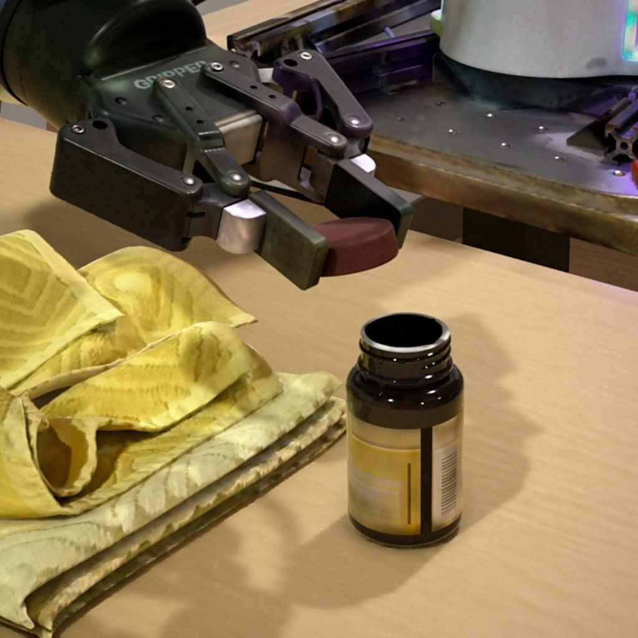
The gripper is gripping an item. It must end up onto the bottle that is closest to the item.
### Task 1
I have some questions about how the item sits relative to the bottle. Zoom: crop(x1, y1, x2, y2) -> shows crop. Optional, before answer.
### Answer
crop(190, 50, 560, 420)
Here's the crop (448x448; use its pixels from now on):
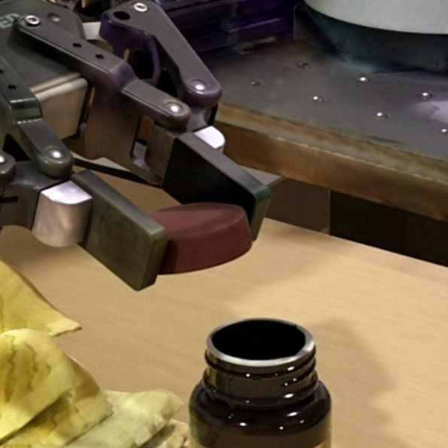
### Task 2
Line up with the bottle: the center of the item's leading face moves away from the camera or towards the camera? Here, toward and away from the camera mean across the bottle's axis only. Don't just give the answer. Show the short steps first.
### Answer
Lower end at [186, 253], bottle at [260, 340]
Gap along the axis ≈ 34.9 mm
Pushed straight on, it lands at [188, 354]
Its miss has a component of 13.7 px towards the camera
Scale that way ≈ 1.37 px/mm
Offset = 13.7 / 1.37 = 10.0 mm
Final answer: Away
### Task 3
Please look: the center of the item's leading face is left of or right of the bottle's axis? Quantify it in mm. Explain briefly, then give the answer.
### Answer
Lower end at [186, 253], bottle at [260, 340]
Gap along the axis ≈ 34.9 mm
Pushed straight on, it lands at [188, 354]
Its miss has a component of 71.7 px left
Scale that way ≈ 3.12 px/mm
Offset = 71.7 / 3.12 = 23.0 mm
Final answer: Left, 23.0 mm
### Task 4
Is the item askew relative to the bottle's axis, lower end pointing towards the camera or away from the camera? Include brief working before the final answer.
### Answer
Lower end at [186, 253]
10 mm back along its center line: [181, 223]
If it were straight, that would be at [186, 224]
The difference has a component of 1.5 px away from the camera
At about 1.24 px/mm, that's 1.5 / 1.24 = 1.2 mm
Its tail end leans asin(1.2 / 10) = 7° that way, so its lower end points towards the camera
Final answer: Towards
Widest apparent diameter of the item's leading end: 134 px
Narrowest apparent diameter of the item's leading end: 37 px
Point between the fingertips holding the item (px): [210, 243]
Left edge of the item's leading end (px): [120, 263]
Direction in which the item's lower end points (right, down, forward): [0.16, 0.94, 0.30]
